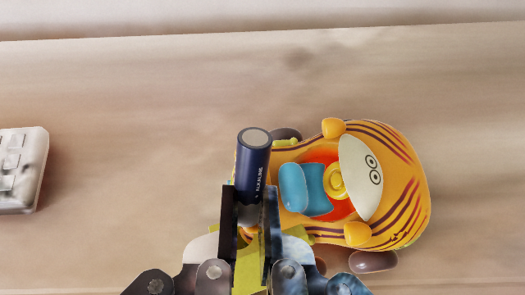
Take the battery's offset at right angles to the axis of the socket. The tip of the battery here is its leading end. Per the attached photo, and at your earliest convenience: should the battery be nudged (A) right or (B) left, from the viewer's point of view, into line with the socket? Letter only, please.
B

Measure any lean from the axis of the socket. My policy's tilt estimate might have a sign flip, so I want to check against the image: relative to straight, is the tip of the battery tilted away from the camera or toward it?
The tip is tilted away from the camera.

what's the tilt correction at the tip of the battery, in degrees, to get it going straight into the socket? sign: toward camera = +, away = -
+8°

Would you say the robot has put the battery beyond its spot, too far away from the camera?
No

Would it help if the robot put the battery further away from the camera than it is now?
Yes

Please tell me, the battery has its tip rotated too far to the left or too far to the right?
Too far to the left.

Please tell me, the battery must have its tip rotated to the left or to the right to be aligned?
To the right.
